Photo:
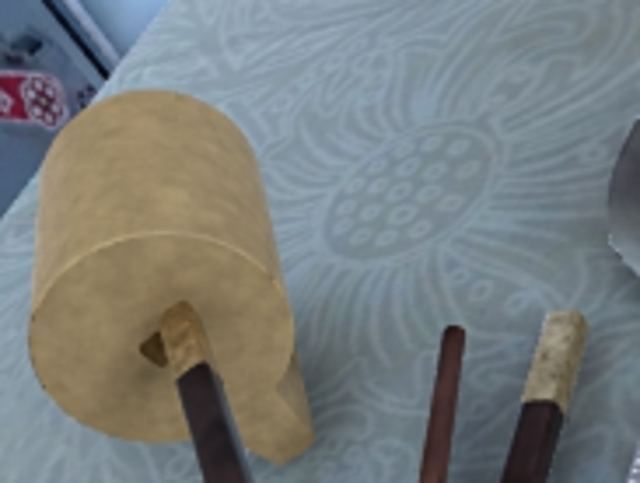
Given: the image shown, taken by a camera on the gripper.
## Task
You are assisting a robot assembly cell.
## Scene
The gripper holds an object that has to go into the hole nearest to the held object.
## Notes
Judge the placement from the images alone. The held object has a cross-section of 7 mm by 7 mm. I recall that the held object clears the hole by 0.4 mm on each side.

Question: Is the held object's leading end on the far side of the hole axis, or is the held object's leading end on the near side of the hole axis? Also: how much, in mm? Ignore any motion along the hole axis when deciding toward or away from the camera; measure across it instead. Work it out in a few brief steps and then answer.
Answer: Leading end at [179, 318], hole at [162, 348]
Gap along the axis ≈ 2.5 mm
Pushed straight in, it lands at [178, 310]
Its miss has a component of 37.1 px to the near side
Scale that way ≈ 4.15 px/mm
Offset = 37.1 / 4.15 = 8.9 mm
Final answer: near side, 8.9 mm
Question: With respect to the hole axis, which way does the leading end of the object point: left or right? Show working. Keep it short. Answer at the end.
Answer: Leading end at [179, 318]
30 mm back along its center line: [207, 409]
If it were straight, that would be at [189, 425]
The difference has a component of 18.9 px right
At about 5.94 px/mm, that's 18.9 / 5.94 = 3.2 mm
Its rear end leans asin(3.2 / 30) = 6° that way, so its leading end points left
Final answer: left
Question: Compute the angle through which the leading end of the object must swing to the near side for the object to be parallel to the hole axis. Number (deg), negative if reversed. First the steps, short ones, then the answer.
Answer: If it were straight, the object would be seen about 37° from end-on
It's seen about 32° from end-on
Its rear end leans 37 - 32 = 5° to the near side, so its leading end points to the far side
Final answer: 5
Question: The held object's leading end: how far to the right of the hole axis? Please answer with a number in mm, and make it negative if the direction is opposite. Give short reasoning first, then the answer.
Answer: Leading end at [179, 318], hole at [162, 348]
Gap along the axis ≈ 2.5 mm
Pushed straight in, it lands at [178, 310]
Its miss has a component of 19.1 px right
Scale that way ≈ 5.15 px/mm
Offset = 19.1 / 5.15 = 3.7 mm
Final answer: 3.7
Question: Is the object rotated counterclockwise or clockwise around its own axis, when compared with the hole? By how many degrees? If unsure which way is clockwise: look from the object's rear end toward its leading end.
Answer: Hard to tell from this view: probably between 29° clockwise and 0°. I'd look again from closer, or from another side.
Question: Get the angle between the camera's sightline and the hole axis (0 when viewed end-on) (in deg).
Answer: 38°
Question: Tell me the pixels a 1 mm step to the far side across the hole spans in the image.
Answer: 4.0
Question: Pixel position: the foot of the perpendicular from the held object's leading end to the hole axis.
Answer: [163, 356]
